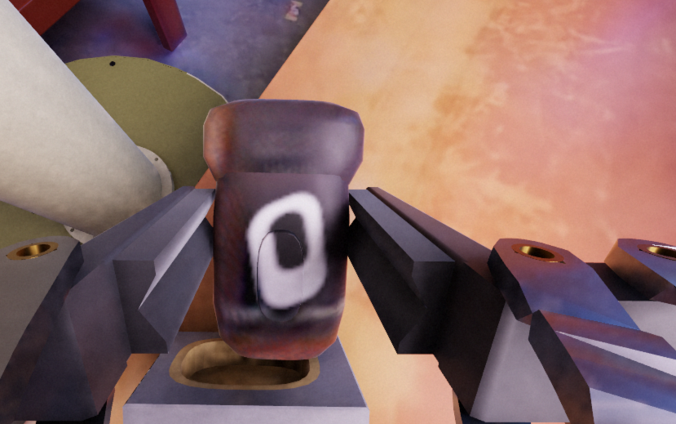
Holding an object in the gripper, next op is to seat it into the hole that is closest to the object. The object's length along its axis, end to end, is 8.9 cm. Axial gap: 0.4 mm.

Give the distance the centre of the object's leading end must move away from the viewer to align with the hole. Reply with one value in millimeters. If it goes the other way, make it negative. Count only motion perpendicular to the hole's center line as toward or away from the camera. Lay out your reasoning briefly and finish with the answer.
Leading end at (277, 349), hole at (246, 360)
Gap along the axis ≈ 0.4 mm
Pushed straight in, it lands at (277, 350)
Its miss has a component of 9.6 px away from the viewer
Scale that way ≈ 1.6 px/mm
Offset = 9.6 / 1.6 = 6.0 mm
=> -6.0
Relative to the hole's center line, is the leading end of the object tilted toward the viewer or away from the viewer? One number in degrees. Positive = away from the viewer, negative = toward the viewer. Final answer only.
1
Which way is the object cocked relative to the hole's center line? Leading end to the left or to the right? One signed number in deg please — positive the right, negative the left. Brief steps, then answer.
Leading end at (277, 349)
50 mm back along its center line: (281, 218)
If it were straight, that would be at (279, 218)
The difference has a component of 1.1 px to the right
At about 2.74 px/mm, that's 1.1 / 2.74 = 0.4 mm
Its back end leans asin(0.4 / 50) = 0° that way
=> 0
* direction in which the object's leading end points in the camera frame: [-0.03, 0.99, 0.10]
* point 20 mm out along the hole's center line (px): (246, 305)
